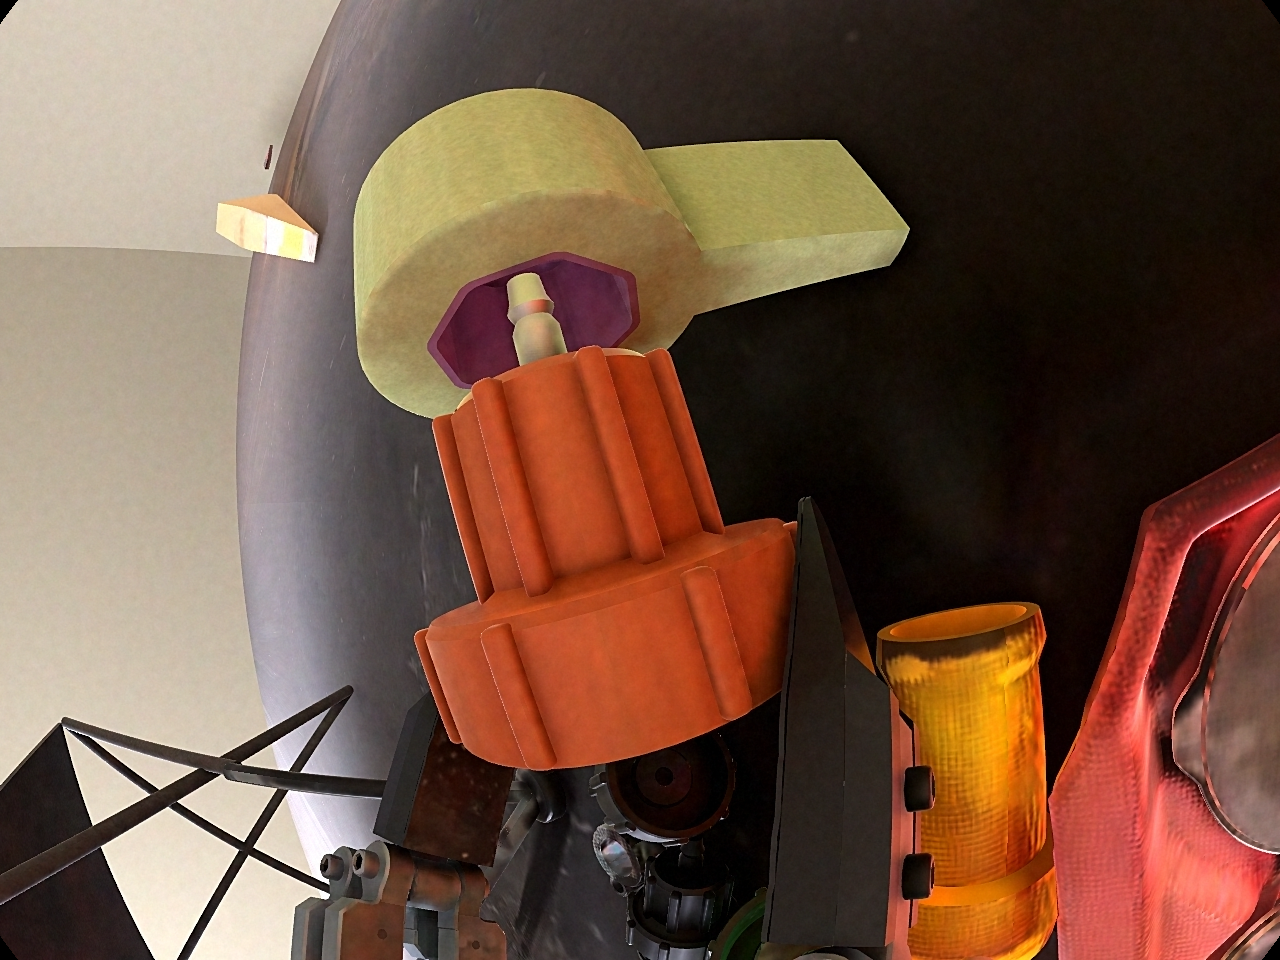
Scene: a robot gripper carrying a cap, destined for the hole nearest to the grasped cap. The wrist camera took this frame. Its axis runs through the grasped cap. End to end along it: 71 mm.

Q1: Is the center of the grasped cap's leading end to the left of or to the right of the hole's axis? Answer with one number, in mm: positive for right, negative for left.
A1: 0.0

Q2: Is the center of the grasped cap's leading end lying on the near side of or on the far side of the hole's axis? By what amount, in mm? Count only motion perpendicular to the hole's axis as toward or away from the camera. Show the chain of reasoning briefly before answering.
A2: Leading end at (523, 281), hole at (538, 333)
Gap along the axis ≈ 3.0 mm
Pushed straight in, it lands at (519, 269)
Its miss has a component of 65.7 px to the near side
Scale that way ≈ 3.17 px/mm
Offset = 65.7 / 3.17 = 20.7 mm
Final answer: 20.7 mm to the near side

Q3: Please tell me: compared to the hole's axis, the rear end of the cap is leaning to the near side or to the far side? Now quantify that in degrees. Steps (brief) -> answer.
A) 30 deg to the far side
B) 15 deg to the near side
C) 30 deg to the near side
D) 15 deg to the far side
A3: If it were straight, the cap would be seen about 48° from end-on
It's seen about 63° from end-on
Its rear end leans 63 - 48 = 15° to the far side, so its leading end points to the near side
Final answer: D
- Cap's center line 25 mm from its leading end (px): (558, 412)
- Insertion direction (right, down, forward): [-0.32, -0.90, 0.31]
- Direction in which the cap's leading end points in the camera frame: [-0.29, -0.96, 0.06]
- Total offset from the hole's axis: 20.7 mm
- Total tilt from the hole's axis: 15 deg
